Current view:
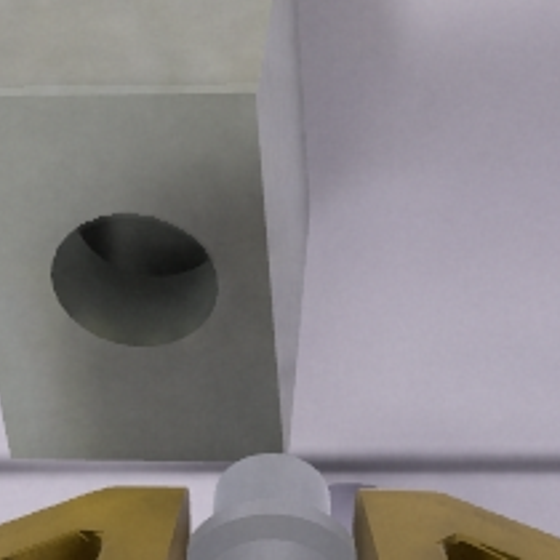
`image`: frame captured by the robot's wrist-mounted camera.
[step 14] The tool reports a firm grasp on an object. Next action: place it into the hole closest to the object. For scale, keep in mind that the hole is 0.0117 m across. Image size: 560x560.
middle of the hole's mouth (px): [134, 282]
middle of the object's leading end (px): [271, 498]
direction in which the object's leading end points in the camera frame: [0.01, -0.44, 0.90]
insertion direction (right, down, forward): [0.08, -0.50, 0.86]
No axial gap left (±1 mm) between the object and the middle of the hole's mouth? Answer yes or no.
no
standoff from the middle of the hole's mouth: 13.1 mm
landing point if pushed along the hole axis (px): [285, 358]
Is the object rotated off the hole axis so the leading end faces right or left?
left
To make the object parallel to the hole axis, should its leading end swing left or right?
right
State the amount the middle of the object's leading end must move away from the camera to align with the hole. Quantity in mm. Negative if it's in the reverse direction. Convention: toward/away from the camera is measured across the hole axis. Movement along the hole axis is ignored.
-4.7
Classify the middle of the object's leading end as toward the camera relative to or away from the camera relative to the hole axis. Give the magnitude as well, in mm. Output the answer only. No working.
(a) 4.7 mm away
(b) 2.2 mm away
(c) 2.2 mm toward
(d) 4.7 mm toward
a
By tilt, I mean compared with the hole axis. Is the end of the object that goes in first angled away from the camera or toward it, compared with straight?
away
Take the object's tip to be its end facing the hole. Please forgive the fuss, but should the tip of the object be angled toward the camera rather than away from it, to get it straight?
Yes
